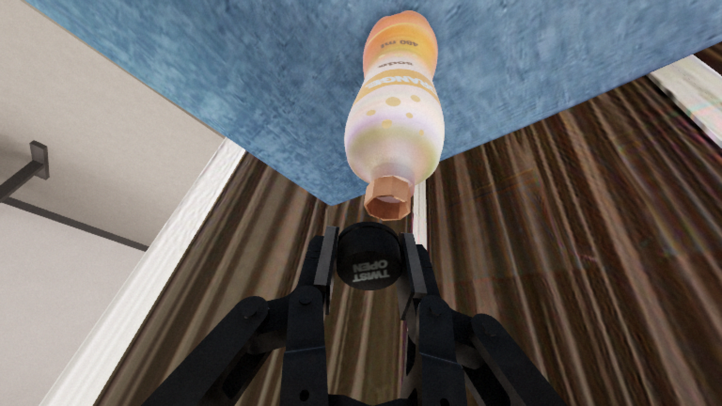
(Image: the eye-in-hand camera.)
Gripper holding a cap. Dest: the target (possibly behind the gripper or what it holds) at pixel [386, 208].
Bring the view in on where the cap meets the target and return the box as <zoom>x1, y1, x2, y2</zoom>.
<zoom>300, 140, 440, 280</zoom>
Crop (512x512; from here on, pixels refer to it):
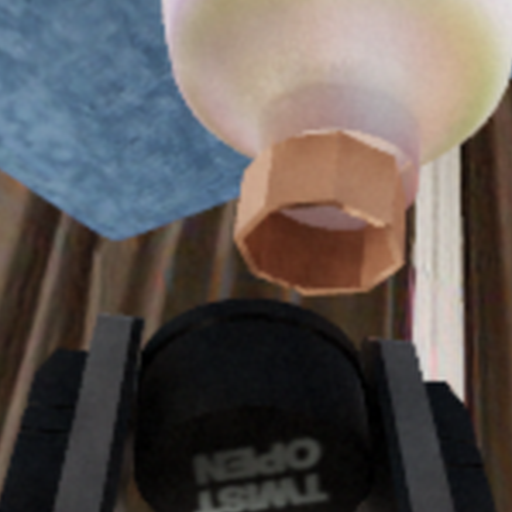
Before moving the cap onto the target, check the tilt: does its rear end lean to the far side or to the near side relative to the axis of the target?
Near side
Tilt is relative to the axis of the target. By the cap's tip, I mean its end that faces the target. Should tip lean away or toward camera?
toward
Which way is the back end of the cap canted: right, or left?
It's canted right.
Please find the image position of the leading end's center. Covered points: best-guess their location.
[249, 384]
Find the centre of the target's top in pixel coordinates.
[318, 251]
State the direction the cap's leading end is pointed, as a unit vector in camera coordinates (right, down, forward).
[0.02, -0.60, 0.80]
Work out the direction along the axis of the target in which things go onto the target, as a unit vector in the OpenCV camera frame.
[0.14, -0.81, 0.57]
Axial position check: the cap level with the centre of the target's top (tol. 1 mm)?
No
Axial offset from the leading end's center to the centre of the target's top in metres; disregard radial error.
0.0252 m
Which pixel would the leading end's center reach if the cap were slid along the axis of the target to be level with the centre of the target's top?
[269, 240]
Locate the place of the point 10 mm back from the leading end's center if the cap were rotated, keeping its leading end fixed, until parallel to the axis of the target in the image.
[240, 451]
